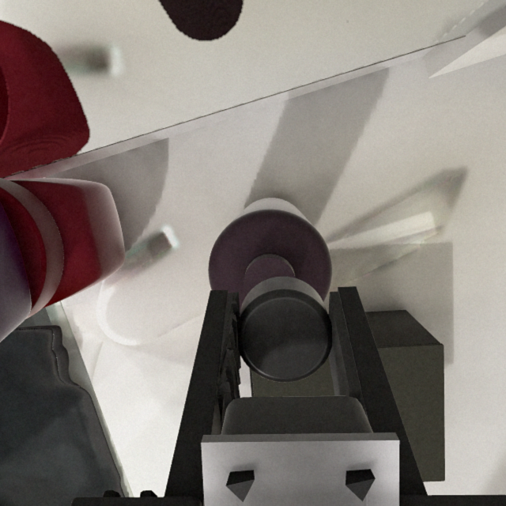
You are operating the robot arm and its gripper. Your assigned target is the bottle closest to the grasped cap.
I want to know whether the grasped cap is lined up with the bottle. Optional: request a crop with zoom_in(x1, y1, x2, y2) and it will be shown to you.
zoom_in(220, 250, 370, 400)
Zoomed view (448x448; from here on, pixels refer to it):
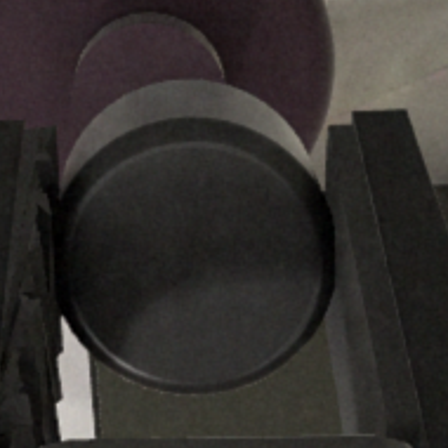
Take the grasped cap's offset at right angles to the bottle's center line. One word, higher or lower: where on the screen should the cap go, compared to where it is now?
higher
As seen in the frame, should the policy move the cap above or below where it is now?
Above
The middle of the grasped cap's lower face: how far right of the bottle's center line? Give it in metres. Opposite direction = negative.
0.006
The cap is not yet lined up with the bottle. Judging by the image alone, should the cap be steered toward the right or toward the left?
Toward the left
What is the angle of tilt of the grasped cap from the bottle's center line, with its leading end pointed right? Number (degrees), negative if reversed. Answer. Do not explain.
0
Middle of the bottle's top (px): (148, 100)
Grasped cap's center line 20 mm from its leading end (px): (192, 255)
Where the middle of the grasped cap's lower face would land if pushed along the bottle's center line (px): (181, 121)
